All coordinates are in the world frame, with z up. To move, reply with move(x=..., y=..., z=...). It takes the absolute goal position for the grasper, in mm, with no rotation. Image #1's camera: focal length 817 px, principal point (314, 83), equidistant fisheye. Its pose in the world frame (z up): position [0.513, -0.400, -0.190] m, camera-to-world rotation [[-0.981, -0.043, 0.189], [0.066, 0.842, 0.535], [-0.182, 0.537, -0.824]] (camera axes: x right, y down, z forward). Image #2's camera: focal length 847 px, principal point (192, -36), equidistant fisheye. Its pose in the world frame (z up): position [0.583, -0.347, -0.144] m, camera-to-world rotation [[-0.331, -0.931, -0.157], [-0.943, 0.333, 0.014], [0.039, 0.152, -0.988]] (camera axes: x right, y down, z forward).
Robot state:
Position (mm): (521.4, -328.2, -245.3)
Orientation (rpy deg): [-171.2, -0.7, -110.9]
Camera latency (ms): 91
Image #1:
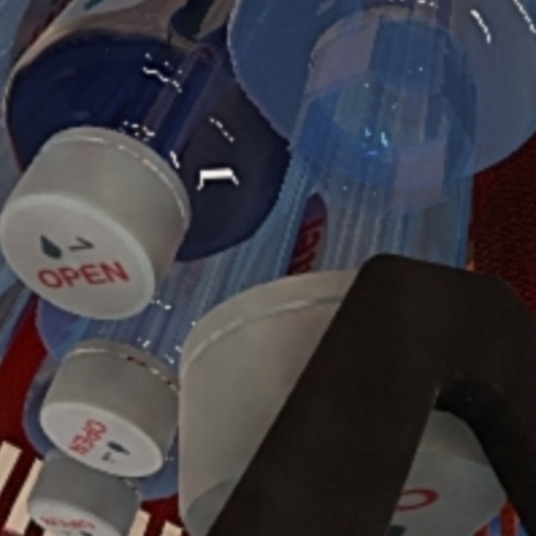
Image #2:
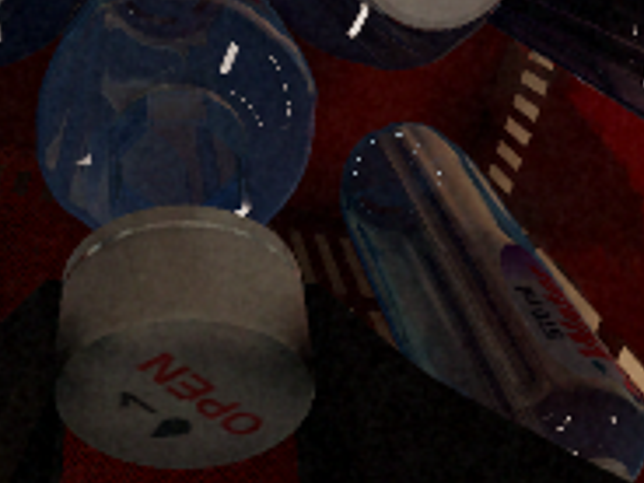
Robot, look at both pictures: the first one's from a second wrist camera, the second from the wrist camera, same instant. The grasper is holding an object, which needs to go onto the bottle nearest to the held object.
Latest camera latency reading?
91 ms
